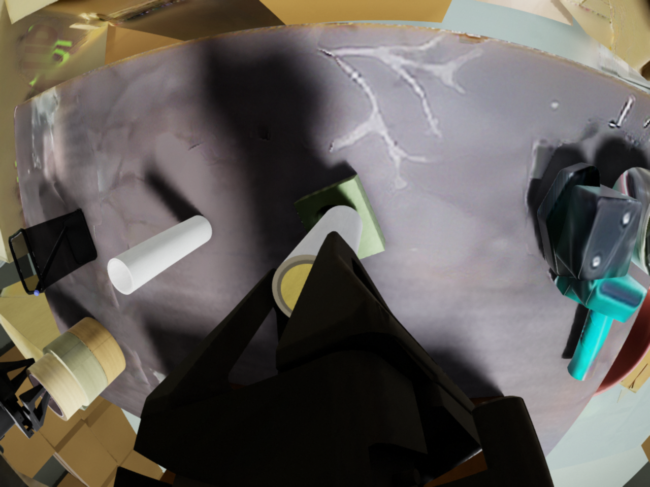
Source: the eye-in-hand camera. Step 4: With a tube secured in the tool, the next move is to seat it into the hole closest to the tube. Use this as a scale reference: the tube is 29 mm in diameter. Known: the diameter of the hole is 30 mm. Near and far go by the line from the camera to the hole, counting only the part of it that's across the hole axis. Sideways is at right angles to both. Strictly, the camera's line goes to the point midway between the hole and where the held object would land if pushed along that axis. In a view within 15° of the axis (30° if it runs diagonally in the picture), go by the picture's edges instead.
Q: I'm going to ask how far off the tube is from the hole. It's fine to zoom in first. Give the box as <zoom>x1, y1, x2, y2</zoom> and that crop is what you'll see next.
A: <zoom>290, 160, 390, 260</zoom>
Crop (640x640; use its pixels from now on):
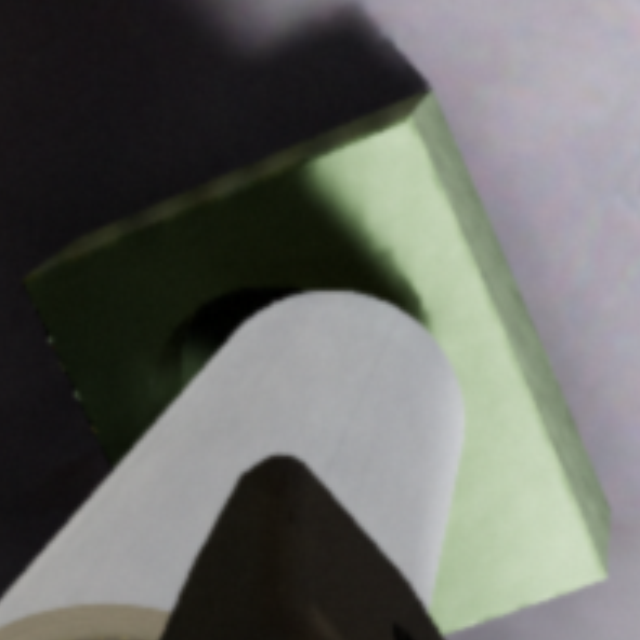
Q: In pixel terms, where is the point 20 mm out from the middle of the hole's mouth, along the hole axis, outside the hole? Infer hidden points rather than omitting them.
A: x=241, y=463
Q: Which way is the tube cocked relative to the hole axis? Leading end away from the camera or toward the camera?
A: Away
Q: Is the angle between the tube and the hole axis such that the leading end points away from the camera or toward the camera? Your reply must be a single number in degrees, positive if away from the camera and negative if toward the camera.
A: 4
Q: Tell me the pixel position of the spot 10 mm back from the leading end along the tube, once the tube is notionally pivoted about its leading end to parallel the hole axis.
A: x=319, y=446
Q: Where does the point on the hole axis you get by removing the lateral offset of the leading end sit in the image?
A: x=257, y=438
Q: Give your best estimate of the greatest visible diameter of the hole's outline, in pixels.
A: 257
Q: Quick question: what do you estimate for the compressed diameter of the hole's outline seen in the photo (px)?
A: 240
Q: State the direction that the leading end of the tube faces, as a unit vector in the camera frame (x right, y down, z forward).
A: [0.16, -0.28, 0.95]
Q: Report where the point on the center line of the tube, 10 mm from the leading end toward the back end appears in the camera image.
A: x=322, y=440
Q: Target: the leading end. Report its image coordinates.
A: x=333, y=419
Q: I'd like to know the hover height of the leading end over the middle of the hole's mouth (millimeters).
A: 10.6
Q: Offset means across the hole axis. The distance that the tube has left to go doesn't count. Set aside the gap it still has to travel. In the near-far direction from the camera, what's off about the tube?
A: It's too near the camera.
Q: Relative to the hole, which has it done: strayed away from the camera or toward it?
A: toward
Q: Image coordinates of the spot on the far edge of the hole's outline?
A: x=216, y=514
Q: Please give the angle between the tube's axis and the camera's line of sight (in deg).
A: 14
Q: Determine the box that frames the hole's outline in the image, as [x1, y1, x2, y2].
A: [148, 286, 402, 531]
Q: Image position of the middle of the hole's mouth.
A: x=274, y=411
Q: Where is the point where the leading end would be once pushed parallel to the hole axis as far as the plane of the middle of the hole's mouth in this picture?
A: x=346, y=393
